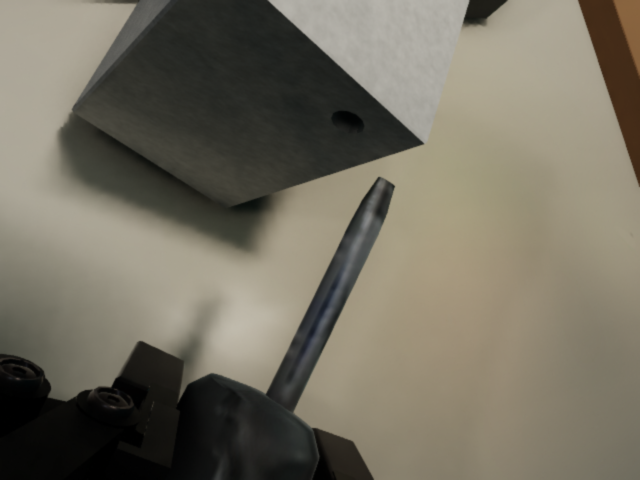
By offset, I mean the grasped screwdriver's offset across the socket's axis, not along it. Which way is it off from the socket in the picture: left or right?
Right
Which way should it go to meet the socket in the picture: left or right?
Left
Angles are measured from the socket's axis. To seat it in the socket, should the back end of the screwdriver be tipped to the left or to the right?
right
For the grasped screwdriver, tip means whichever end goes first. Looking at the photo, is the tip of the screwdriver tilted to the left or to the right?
To the right.
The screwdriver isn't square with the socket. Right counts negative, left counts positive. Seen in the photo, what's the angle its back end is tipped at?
7°
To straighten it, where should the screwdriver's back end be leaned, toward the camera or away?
It should be leaned toward the camera.
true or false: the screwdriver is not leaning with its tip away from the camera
true
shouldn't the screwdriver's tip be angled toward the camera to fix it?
no
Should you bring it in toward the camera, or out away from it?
Out away from it
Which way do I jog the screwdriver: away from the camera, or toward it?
away
